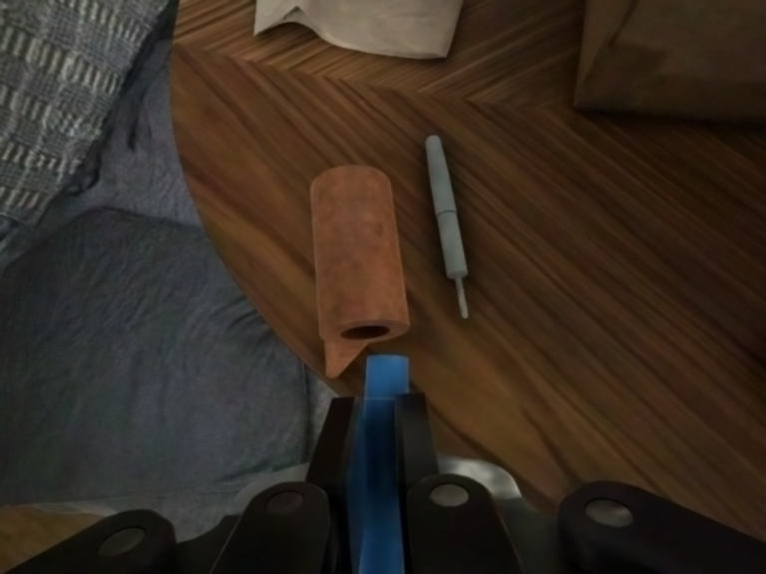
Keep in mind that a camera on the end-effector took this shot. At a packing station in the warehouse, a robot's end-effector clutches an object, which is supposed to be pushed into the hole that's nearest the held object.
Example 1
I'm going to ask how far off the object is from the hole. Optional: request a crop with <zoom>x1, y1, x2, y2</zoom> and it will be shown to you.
<zoom>260, 250, 570, 560</zoom>
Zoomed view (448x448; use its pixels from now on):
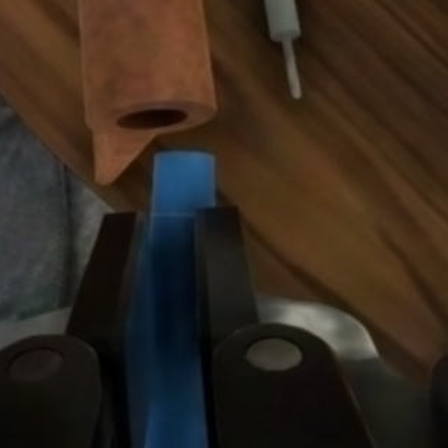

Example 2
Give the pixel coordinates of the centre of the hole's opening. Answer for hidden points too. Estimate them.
(152, 119)

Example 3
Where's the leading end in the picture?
(184, 155)

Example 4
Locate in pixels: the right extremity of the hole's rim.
(188, 115)

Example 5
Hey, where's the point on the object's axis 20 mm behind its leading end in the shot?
(181, 276)

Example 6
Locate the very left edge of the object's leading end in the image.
(154, 154)

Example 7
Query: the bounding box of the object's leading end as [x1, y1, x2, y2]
[154, 151, 214, 158]

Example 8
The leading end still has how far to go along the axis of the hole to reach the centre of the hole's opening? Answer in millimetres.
7.8 mm

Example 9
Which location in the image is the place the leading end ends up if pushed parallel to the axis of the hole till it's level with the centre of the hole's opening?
(179, 112)

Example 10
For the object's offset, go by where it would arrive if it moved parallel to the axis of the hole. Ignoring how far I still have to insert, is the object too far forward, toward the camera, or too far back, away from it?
It's too far forward.

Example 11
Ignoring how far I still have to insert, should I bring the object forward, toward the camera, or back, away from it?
I should bring it back.

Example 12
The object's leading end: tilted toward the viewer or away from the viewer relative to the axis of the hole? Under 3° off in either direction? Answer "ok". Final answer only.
toward

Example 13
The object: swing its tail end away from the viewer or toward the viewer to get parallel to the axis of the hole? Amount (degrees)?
4.4° toward

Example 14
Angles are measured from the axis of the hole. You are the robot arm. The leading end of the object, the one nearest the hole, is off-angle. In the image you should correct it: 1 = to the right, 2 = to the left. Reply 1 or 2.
2

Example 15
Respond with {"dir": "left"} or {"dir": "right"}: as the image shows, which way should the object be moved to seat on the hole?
{"dir": "left"}
